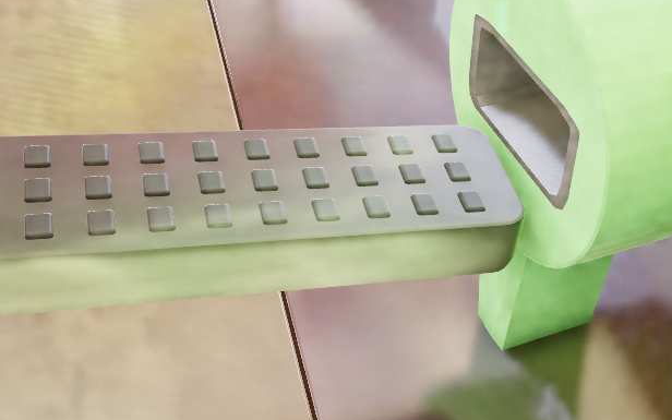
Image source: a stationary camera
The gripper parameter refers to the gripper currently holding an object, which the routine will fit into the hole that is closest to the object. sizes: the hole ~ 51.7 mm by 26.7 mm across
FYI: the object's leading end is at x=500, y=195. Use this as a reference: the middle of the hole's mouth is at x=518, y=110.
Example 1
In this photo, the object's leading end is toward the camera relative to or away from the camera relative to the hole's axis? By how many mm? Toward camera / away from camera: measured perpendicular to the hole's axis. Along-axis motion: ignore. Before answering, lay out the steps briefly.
Leading end at x=500, y=195, hole at x=518, y=110
Gap along the axis ≈ 4.7 mm
Pushed straight in, it lands at x=515, y=192
Its miss has a component of 21.4 px away from the camera
Scale that way ≈ 1.52 px/mm
Offset = 21.4 / 1.52 = 14.1 mm
Answer: Away, 14.1 mm
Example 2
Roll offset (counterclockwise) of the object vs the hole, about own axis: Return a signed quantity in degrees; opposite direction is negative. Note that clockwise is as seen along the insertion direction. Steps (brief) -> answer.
Across its leading end, its midline runs from x=494, y=220 to x=507, y=170
Matched to the hole, that would run from x=494, y=220 to x=507, y=169
So it's rolled about 1° clockwise
Answer: -1
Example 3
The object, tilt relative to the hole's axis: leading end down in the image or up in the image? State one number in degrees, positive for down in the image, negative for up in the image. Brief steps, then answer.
Leading end at x=500, y=195
50 mm back along its center line: x=327, y=205
If it were straight, that would be at x=334, y=236
The difference has a component of 32.3 px up in the image
At about 3.75 px/mm, that's 32.3 / 3.75 = 8.6 mm
Its back end leans asin(8.6 / 50) = 10° that way, so its leading end points down in the image
Answer: 10
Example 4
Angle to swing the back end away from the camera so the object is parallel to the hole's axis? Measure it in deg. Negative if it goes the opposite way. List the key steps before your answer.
If it were straight, the object would be seen about 66° from end-on
It's seen about 69° from end-on
Its back end leans 69 - 66 = 3° away from the camera, so its leading end points toward the camera
Answer: -3
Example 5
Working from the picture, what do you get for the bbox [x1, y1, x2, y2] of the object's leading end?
[474, 129, 530, 265]
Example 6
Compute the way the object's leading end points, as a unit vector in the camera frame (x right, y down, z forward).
[0.91, -0.06, 0.41]
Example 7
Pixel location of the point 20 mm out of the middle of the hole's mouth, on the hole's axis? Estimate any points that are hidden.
x=452, y=123
